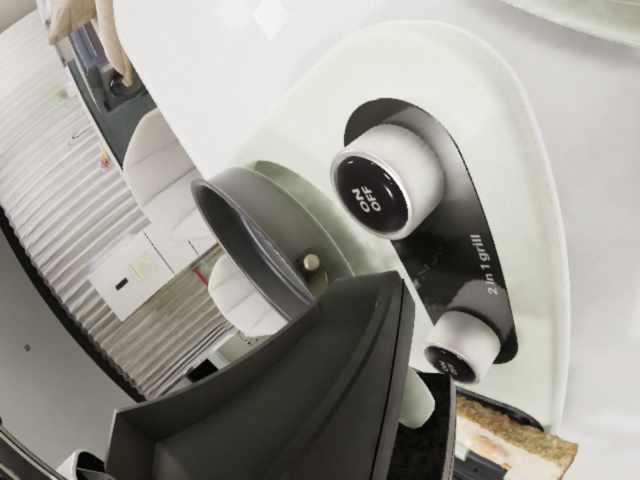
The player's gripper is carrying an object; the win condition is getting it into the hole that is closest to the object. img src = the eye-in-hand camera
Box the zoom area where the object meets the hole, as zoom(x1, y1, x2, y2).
zoom(140, 30, 480, 370)
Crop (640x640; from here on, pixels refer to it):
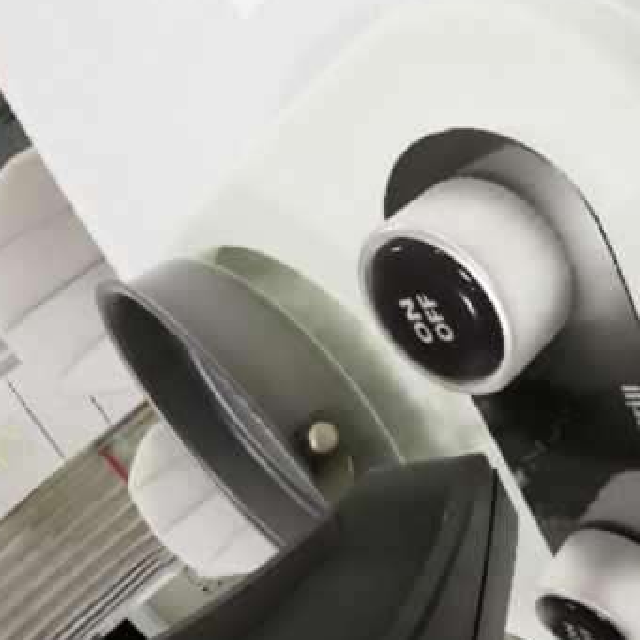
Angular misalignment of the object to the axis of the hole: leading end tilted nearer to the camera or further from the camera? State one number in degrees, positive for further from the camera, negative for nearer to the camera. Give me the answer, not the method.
-1
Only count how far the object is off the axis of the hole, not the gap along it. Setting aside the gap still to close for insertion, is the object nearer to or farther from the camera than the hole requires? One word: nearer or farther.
farther
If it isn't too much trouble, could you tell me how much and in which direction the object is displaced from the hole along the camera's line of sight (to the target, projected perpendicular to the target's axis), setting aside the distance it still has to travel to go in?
9.7 mm away from the camera
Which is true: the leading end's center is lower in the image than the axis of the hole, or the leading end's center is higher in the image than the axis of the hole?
higher
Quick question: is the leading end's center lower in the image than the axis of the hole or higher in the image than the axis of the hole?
higher
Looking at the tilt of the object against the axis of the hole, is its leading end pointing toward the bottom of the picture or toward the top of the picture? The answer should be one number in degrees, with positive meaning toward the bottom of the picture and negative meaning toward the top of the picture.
-1
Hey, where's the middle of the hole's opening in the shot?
(317, 425)
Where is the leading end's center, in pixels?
(285, 409)
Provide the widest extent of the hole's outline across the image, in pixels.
410 px
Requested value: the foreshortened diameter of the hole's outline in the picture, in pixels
151 px
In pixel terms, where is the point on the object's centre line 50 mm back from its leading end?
(190, 492)
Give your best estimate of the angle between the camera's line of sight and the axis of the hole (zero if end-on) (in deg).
71 degrees
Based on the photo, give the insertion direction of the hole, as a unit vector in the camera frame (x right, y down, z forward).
[0.69, -0.60, 0.39]
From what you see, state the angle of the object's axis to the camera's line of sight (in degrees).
73 degrees
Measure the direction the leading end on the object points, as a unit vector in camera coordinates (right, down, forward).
[0.69, -0.61, 0.38]
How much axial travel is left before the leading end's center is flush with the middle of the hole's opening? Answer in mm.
2.5 mm
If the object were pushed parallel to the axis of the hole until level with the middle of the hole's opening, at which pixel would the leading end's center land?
(290, 405)
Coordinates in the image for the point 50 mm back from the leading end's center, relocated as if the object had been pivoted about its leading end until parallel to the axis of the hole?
(190, 491)
